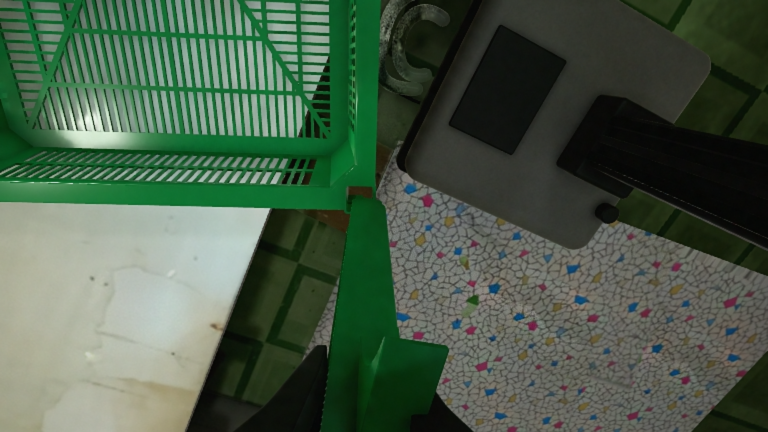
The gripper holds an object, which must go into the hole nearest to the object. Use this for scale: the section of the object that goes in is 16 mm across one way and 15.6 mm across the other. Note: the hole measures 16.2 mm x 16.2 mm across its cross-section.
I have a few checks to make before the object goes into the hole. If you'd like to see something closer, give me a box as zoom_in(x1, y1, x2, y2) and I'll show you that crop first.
zoom_in(320, 160, 420, 260)
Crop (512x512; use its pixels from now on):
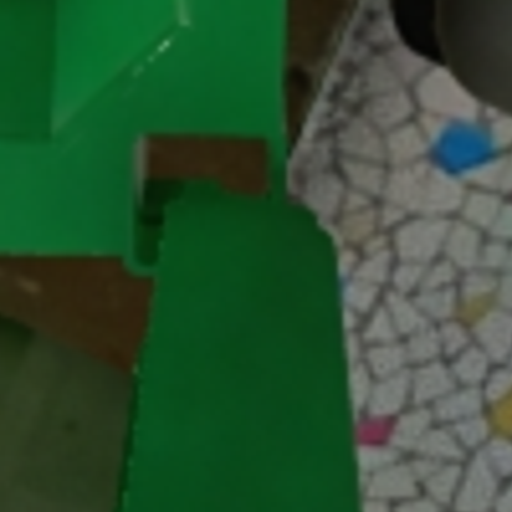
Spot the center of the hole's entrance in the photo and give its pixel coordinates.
[203, 201]
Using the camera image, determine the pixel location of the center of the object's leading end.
[239, 259]
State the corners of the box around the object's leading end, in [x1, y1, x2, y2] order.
[160, 182, 319, 333]
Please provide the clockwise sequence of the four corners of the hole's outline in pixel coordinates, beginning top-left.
[134, 133], [275, 137], [271, 268], [133, 265]
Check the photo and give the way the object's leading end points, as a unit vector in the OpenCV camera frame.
[-0.03, -0.36, 0.93]
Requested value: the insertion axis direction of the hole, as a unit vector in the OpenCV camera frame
[-0.03, -0.36, 0.93]
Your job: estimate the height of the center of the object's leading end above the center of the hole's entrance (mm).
4.8 mm
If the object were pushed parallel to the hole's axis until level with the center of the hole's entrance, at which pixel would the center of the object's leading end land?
[239, 244]
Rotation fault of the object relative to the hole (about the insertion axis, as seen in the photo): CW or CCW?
CW
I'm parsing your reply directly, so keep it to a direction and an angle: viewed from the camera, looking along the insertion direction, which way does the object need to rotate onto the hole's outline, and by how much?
counterclockwise 10°
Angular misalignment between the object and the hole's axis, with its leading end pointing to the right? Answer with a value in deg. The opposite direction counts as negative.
0
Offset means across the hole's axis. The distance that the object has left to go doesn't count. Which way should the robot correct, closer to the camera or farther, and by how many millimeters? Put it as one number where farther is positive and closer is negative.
-5.1 mm
